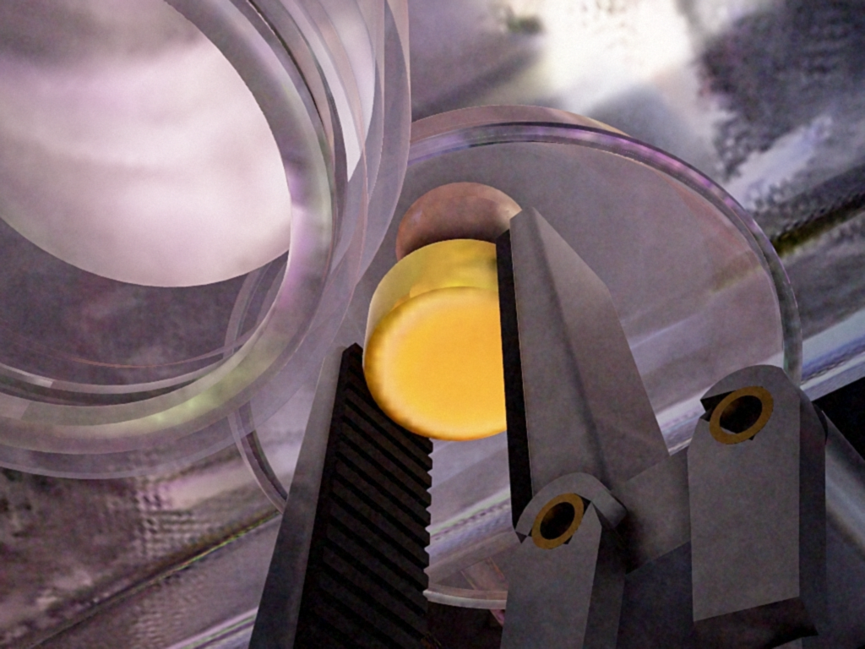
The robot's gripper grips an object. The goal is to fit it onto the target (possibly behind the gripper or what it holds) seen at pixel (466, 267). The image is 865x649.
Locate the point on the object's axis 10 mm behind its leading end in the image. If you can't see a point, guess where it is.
(461, 353)
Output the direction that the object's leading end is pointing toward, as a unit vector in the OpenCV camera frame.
[-0.02, -0.58, 0.82]
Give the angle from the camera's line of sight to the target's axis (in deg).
26°
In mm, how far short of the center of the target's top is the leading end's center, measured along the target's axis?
5.6 mm
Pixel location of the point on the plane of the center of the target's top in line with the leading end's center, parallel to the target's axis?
(458, 303)
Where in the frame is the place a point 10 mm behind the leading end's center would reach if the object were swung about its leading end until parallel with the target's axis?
(461, 348)
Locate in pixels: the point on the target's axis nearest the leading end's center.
(467, 282)
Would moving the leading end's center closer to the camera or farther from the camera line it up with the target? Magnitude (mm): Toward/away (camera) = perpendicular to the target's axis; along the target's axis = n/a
Closer, 6.7 mm
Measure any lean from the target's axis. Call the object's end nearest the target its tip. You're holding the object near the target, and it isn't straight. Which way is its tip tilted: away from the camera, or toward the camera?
toward
